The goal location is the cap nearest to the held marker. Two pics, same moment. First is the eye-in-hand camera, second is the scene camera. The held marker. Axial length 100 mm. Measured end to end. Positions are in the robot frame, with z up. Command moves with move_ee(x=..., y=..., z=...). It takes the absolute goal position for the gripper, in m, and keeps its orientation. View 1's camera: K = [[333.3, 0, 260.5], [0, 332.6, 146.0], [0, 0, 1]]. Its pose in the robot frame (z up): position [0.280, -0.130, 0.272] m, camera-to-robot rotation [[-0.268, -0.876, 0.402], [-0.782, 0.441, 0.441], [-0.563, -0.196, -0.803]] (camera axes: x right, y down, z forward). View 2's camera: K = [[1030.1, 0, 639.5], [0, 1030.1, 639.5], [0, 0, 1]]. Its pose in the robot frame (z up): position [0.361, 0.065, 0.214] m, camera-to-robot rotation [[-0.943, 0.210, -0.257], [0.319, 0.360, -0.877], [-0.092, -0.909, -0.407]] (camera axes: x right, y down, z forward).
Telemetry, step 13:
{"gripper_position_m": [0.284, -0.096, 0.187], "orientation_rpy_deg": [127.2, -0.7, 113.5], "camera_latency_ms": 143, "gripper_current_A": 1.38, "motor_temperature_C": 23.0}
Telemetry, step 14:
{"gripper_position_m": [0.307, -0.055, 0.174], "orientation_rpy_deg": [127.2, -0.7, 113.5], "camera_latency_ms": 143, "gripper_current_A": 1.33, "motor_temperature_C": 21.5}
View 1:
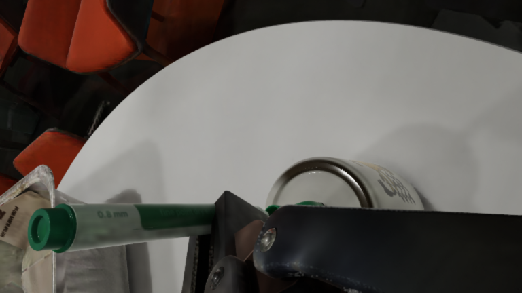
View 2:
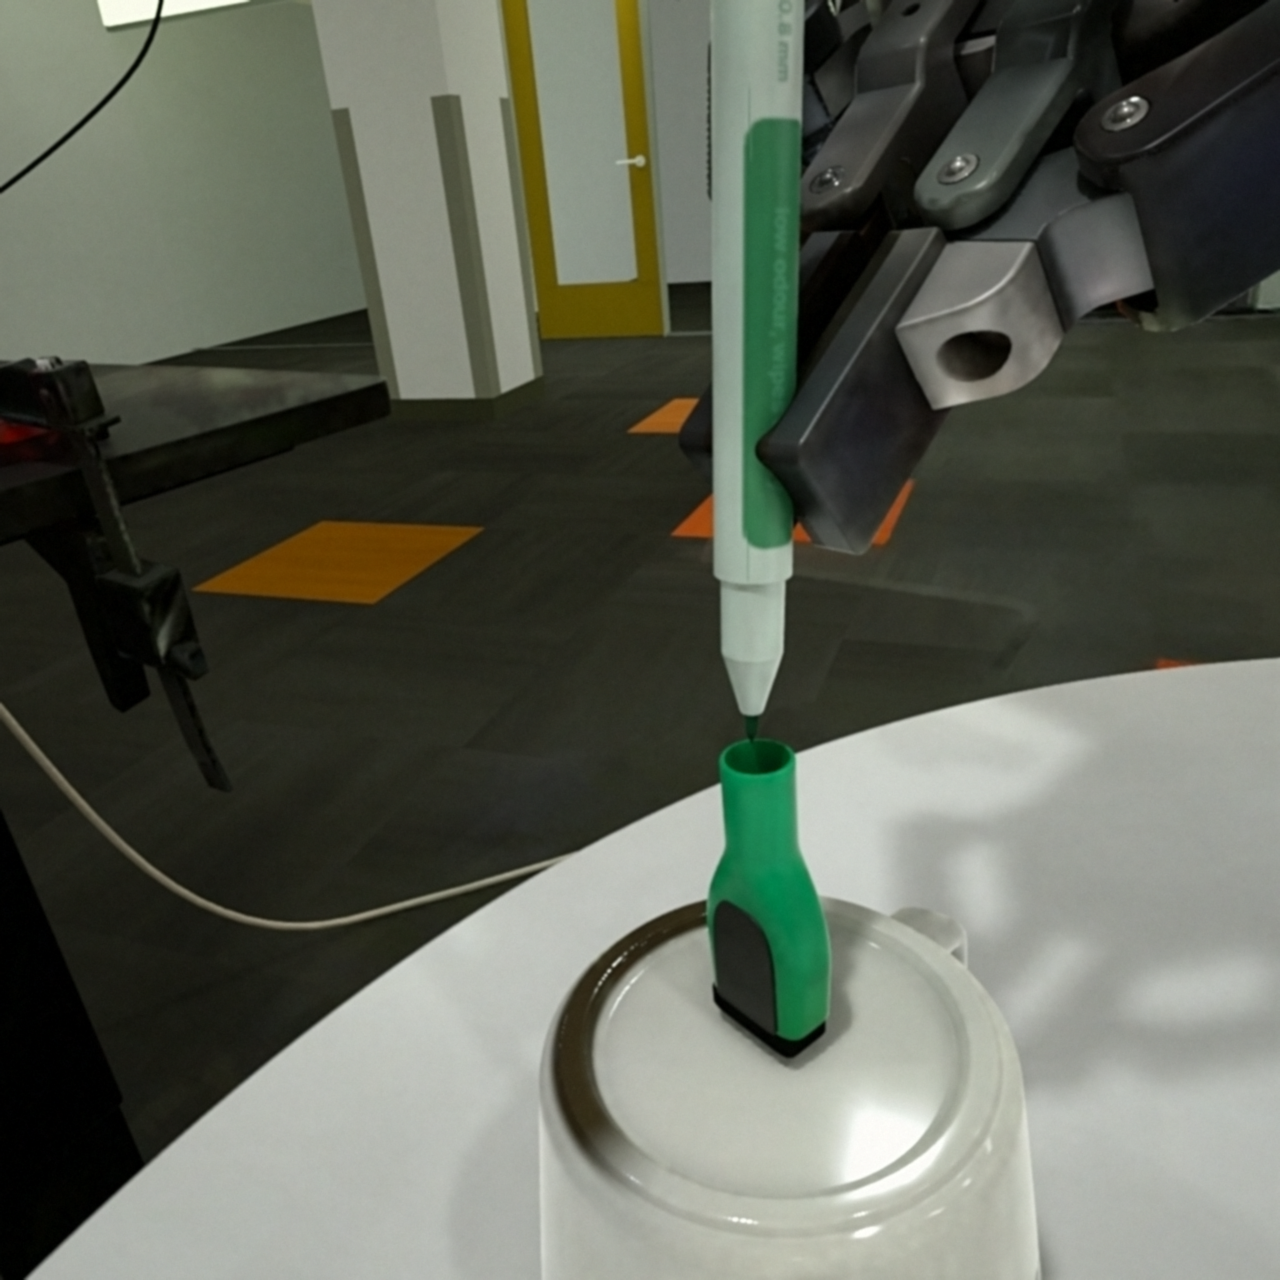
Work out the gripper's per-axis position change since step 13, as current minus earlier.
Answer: [0.023, 0.041, -0.013]
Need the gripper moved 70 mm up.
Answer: move_ee(x=0.307, y=-0.055, z=0.244)
